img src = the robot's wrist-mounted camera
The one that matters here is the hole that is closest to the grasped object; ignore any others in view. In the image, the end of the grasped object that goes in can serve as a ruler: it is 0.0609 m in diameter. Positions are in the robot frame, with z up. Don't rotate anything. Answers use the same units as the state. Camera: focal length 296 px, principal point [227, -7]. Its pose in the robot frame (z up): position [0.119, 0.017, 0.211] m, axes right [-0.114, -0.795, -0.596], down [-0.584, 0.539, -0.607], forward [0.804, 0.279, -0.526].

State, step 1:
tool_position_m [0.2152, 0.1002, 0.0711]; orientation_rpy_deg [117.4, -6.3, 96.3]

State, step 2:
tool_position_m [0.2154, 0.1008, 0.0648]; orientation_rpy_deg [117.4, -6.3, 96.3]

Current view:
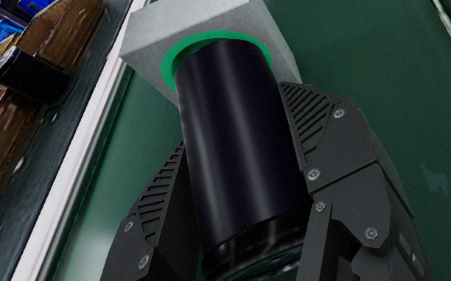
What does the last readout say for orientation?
[117.4, -6.3, 96.3]

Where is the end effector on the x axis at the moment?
0.2154 m
